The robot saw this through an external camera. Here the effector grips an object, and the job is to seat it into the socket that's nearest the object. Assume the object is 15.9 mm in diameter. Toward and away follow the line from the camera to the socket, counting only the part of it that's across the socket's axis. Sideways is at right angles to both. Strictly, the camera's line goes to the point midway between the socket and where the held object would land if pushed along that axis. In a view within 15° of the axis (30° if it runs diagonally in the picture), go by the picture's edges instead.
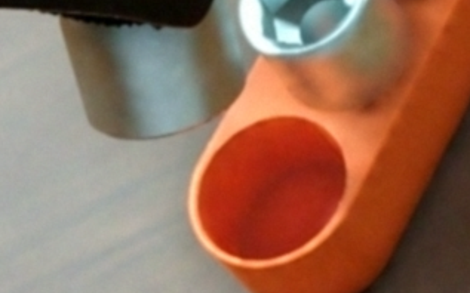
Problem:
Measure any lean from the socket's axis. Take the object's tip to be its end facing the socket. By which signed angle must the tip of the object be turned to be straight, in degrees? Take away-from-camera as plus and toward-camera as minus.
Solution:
+23°
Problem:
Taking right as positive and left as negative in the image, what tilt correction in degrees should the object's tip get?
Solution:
23°
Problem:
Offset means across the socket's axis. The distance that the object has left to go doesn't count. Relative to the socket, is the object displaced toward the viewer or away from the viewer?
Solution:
Away from the viewer
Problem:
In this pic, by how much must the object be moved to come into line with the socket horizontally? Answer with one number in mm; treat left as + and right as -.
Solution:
-1.9 mm
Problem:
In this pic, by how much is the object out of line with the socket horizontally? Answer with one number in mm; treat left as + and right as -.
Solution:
+1.9 mm
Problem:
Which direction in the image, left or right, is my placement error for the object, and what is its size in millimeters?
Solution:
Left, 1.9 mm
